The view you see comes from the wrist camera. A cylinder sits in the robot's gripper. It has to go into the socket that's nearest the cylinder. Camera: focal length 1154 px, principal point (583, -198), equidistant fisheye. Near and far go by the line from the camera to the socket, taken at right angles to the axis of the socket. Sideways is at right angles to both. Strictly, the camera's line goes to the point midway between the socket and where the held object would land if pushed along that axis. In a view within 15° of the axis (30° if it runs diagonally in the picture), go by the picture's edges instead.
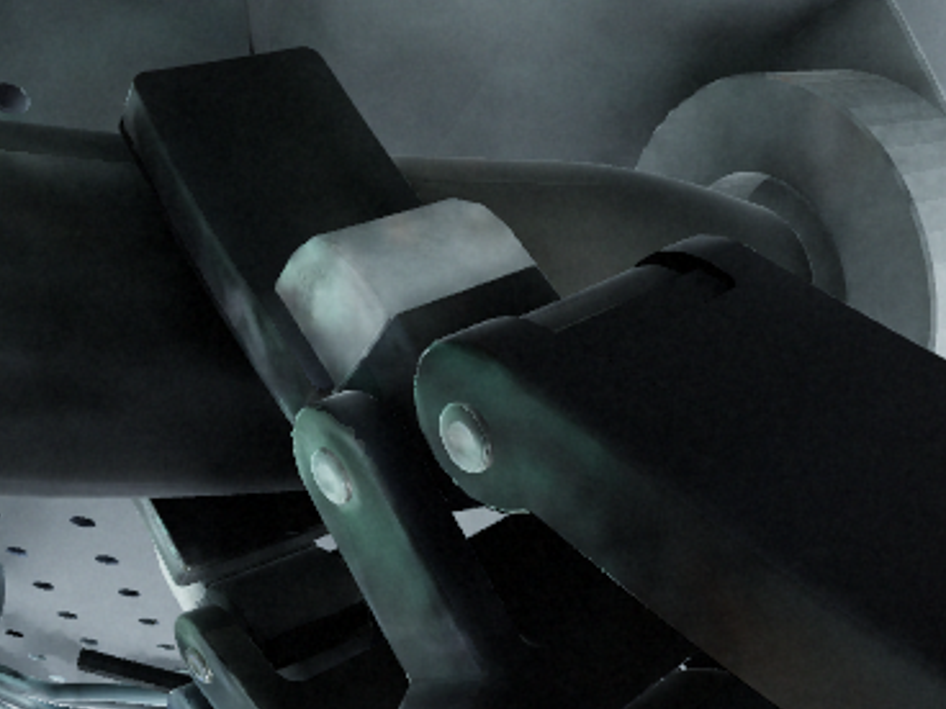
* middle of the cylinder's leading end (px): (758, 290)
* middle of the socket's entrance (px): (752, 293)
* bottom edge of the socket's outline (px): (775, 412)
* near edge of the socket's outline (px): (844, 274)
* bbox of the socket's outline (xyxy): [671, 172, 847, 411]
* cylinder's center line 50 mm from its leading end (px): (456, 314)
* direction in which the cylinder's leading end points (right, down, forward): [0.81, 0.19, 0.55]
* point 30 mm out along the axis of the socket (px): (589, 323)
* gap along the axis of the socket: 0.12 cm
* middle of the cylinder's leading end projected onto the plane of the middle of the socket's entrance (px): (764, 288)
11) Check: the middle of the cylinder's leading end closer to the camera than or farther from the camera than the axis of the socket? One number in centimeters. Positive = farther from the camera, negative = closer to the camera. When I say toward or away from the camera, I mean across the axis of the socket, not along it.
-0.26
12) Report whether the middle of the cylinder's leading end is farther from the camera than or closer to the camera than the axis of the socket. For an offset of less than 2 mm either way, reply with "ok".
closer
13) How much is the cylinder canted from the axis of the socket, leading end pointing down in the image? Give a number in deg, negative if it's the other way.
3
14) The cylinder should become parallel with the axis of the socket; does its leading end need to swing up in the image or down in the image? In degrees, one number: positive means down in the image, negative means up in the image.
-3
